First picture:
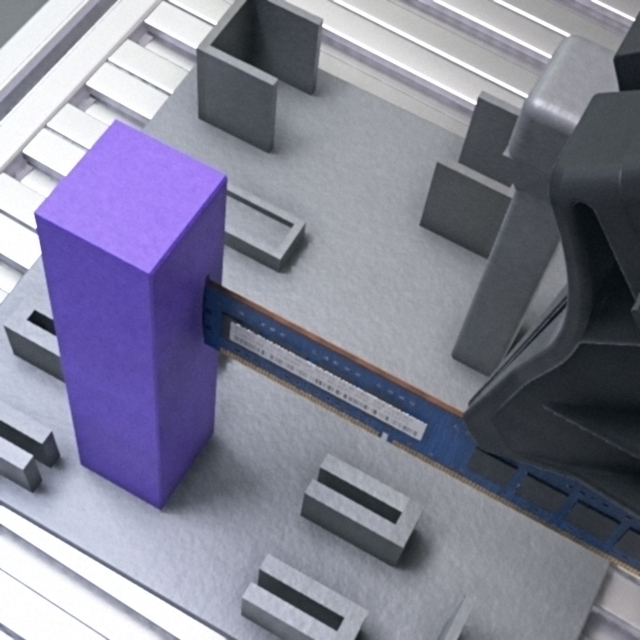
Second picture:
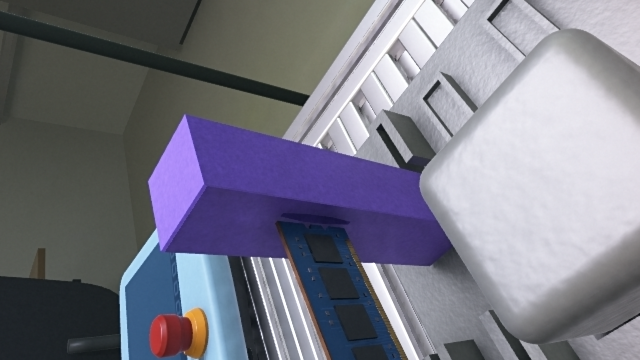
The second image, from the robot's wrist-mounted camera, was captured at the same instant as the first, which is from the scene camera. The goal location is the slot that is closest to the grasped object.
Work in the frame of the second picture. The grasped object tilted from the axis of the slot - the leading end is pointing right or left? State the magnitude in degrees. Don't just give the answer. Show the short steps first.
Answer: Leading end at x=311, y=225
30 mm back along its center line: x=344, y=301
If it were straight, that would be at x=343, y=301
The difference has a component of 0.9 px right
At about 3.22 px/mm, that's 0.9 / 3.22 = 0.3 mm
Its rear end leans asin(0.3 / 30) = 1° that way, so its leading end points left
So: left, 1 degree
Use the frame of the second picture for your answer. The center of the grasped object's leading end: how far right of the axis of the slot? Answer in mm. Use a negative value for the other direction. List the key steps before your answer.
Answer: Leading end at x=311, y=225, slot at x=317, y=219
Gap along the axis ≈ 1.4 mm
Pushed straight in, it lands at x=310, y=222
Its miss has a component of 7.9 px left
Scale that way ≈ 2.86 px/mm
Offset = 7.9 / 2.86 = 2.8 mm
So: -2.8
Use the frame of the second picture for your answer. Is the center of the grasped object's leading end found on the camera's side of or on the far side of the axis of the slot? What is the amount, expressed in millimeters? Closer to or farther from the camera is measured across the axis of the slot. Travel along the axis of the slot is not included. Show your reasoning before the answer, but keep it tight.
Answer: The second picture: leading end at x=311, y=225, slot at x=317, y=219
The first picture: leading end at x=206, y=312, slot at x=206, y=307
Let g be the gap along the axis, d the offset away from the second picture's camera, and s the offset to the right in the second picture
s ≈ -2.8 mm
In the second picture it looks 1.2 mm out along the axis: 0.85 g + 0.53 d + 0.01 s = 1.2
In the first picture it looks 1.0 mm across the axis (down is positive): 0.94 d - 0.34 s = 1.0
Solving: g = 1.4 mm, d = 0.1 mm
So: far side, 0.1 mm
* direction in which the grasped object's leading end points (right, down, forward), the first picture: [-0.87, -0.46, 0.16]
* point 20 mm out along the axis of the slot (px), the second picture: x=338, y=267
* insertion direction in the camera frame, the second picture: [-0.35, -0.73, 0.59]
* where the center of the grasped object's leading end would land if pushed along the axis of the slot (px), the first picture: x=201, y=310
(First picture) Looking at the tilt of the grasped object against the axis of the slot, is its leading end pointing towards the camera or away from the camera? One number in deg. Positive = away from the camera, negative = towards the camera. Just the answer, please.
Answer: -1
